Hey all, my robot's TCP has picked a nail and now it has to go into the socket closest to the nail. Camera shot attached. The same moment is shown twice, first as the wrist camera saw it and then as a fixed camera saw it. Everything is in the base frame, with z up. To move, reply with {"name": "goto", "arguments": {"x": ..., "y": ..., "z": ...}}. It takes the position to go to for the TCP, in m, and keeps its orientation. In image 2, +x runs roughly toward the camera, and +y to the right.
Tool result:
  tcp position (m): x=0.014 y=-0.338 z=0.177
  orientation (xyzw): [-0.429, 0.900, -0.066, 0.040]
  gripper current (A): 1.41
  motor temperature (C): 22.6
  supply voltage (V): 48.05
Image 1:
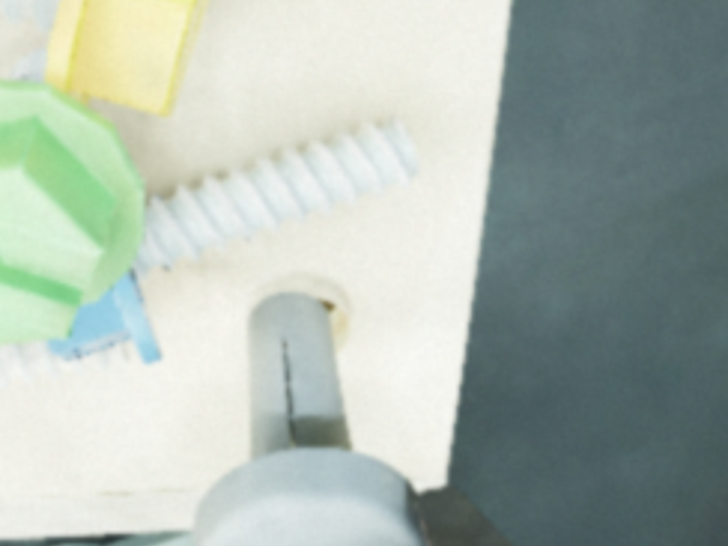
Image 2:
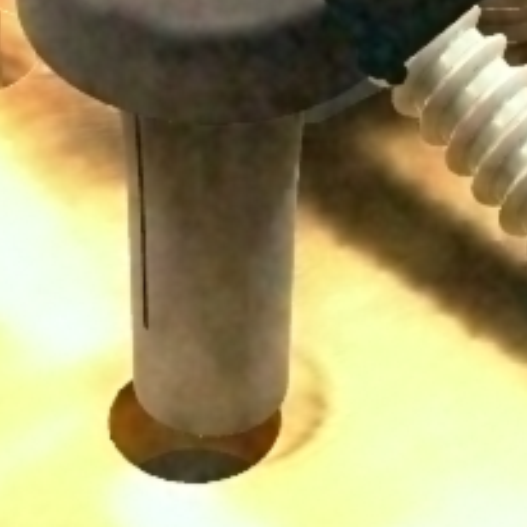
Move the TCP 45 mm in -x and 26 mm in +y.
{"name": "goto", "arguments": {"x": -0.031, "y": -0.312, "z": 0.177}}
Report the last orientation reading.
[-0.429, 0.900, -0.066, 0.040]
